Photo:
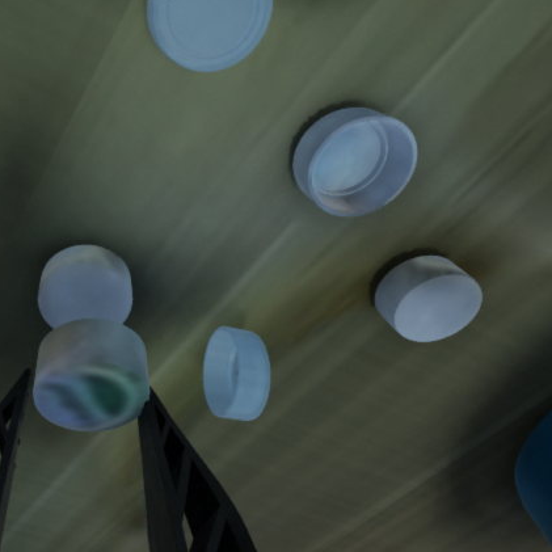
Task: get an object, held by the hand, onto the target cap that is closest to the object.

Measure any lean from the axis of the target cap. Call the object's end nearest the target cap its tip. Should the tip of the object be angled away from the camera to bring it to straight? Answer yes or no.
yes

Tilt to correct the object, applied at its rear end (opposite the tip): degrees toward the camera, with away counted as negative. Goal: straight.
5.9°

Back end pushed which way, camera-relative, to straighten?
Toward the camera.

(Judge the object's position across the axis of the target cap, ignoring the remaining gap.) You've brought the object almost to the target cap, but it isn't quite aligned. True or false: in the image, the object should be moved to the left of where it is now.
True

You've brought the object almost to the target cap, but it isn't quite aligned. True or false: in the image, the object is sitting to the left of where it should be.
False
